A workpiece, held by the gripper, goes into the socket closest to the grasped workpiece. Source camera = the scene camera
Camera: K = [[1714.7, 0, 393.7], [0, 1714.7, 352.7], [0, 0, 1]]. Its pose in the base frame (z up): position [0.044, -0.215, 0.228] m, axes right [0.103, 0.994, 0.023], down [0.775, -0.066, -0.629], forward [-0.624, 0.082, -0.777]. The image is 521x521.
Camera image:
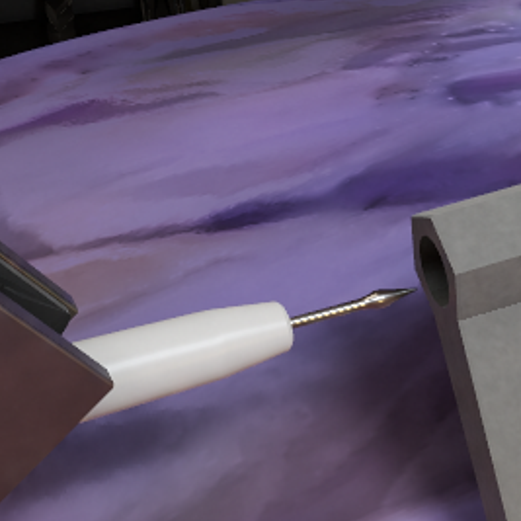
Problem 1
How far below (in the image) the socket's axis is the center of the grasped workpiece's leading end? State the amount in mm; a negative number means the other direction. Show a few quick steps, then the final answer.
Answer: Leading end at [416, 288], socket at [434, 271]
Gap along the axis ≈ 3.0 mm
Pushed straight in, it lands at [436, 283]
Its miss has a component of 11.7 px toward the bottom of the picture
Scale that way ≈ 7.12 px/mm
Offset = 11.7 / 7.12 = 1.6 mm
Answer: 1.6
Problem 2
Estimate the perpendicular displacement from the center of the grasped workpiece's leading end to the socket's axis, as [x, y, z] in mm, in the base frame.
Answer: [-0.9, -0.3, 1.4]
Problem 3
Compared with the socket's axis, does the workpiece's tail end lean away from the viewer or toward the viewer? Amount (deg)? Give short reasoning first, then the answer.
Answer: Leading end at [416, 288]
30 mm back along its center line: [213, 344]
If it were straight, that would be at [213, 349]
The difference has a component of 0.8 px toward the viewer
At about 1.17 px/mm, that's 0.8 / 1.17 = 0.7 mm
Its tail end leans asin(0.7 / 30) = 1° that way, so its leading end points away from the viewer
Answer: Toward, 1 deg
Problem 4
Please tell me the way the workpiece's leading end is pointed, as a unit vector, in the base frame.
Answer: [-0.28, 0.96, -0.03]
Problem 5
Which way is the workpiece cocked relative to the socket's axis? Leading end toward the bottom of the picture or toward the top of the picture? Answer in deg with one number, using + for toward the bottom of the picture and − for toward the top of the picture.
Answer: 1
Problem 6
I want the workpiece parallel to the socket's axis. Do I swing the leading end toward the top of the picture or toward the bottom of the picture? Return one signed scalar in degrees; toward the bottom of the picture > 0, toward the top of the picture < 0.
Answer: -1
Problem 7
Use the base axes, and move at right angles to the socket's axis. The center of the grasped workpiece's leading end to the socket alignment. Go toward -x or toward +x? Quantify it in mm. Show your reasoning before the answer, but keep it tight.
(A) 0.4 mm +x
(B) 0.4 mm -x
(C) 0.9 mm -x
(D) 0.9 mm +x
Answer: Move toward the bottom of the picture ≈ -1.6 mm, along [0.75, 0.22, -0.62]
Move away from the viewer ≈ -0.5 mm, along [-0.60, -0.18, -0.78]
x: -1.6 × 0.75 + -0.5 × -0.6 = -0.9 mm
Answer: C
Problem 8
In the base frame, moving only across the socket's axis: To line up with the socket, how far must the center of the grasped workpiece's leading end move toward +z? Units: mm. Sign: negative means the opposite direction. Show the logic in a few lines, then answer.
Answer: Move toward the bottom of the picture ≈ -1.6 mm, along [0.75, 0.22, -0.62]
Move away from the viewer ≈ -0.5 mm, along [-0.60, -0.18, -0.78]
z: -1.6 × -0.62 + -0.5 × -0.78 = 1.4 mm
Answer: 1.4
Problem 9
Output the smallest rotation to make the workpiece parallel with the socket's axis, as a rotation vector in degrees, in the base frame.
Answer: [2, 0, 0]
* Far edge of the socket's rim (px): [423, 274]
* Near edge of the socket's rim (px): [444, 268]
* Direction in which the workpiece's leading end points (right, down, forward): [0.92, -0.26, 0.28]
